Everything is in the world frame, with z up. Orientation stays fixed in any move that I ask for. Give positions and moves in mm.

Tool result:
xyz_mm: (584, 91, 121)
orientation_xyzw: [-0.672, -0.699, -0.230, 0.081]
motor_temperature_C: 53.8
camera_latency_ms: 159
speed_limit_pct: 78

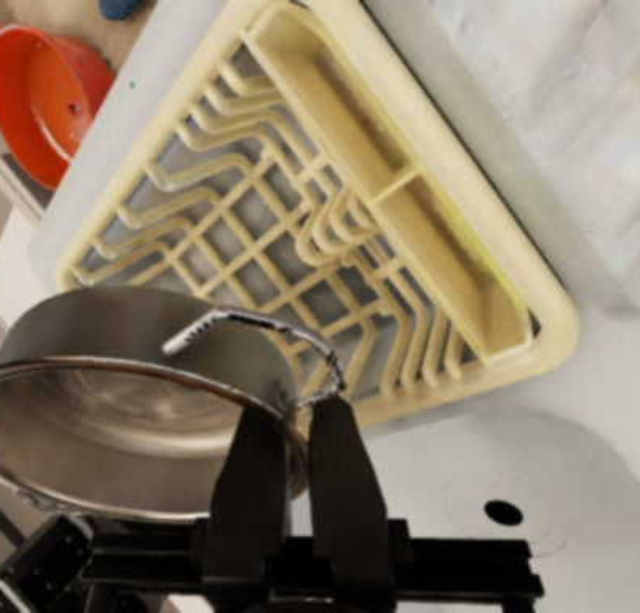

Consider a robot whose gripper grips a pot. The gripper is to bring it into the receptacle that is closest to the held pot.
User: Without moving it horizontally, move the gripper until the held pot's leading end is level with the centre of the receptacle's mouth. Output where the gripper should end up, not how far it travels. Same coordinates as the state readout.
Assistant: (584, 91, 84)
